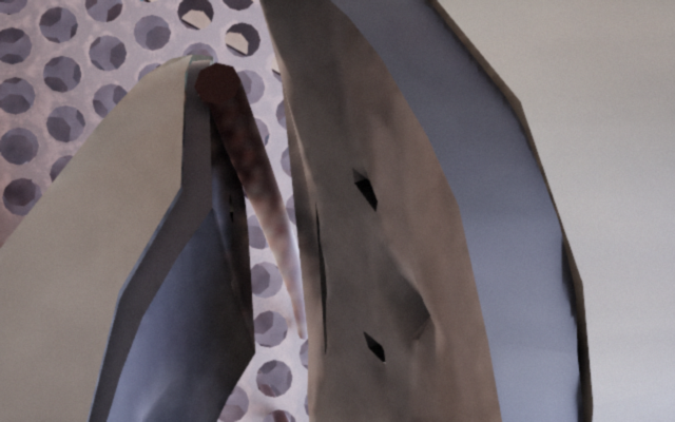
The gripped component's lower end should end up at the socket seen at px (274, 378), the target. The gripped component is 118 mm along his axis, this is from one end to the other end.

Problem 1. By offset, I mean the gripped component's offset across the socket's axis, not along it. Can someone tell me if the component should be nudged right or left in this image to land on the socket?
It should be nudged left.
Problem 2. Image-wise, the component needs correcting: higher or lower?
Lower
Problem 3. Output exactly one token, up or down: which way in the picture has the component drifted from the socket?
up
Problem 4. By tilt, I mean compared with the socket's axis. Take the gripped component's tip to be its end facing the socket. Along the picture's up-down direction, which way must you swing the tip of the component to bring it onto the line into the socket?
Upward
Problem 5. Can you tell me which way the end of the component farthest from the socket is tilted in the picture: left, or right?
Left
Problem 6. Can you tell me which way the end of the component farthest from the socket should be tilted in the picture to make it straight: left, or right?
Right
